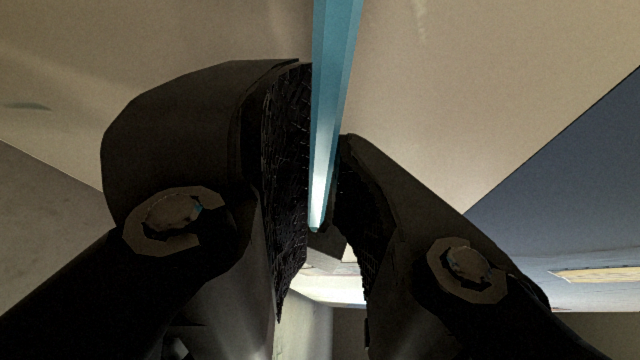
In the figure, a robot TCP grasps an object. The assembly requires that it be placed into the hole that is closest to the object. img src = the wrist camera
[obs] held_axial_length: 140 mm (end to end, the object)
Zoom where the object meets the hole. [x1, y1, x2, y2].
[250, 190, 350, 290]
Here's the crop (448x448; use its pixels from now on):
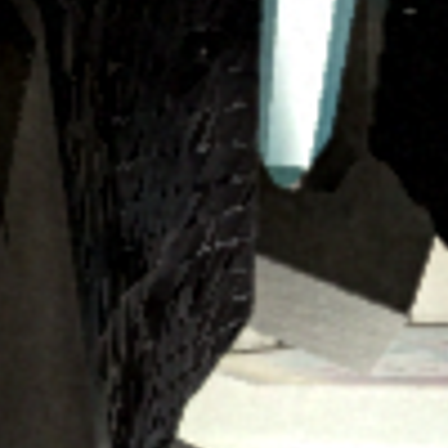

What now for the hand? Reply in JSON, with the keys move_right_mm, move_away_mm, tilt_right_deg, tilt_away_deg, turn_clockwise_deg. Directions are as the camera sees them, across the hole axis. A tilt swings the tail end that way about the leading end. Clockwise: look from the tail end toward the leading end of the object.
{"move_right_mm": 3.0, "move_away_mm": 4.5, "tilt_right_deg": 0, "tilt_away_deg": -6, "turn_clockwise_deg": 0}
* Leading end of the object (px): (283, 185)
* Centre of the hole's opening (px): (315, 155)
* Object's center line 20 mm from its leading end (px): (292, 105)
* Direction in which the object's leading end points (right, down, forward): [-0.06, 0.53, 0.84]
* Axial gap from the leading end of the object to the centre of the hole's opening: 2.6 mm
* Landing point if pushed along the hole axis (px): (282, 191)
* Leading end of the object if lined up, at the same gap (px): (316, 148)
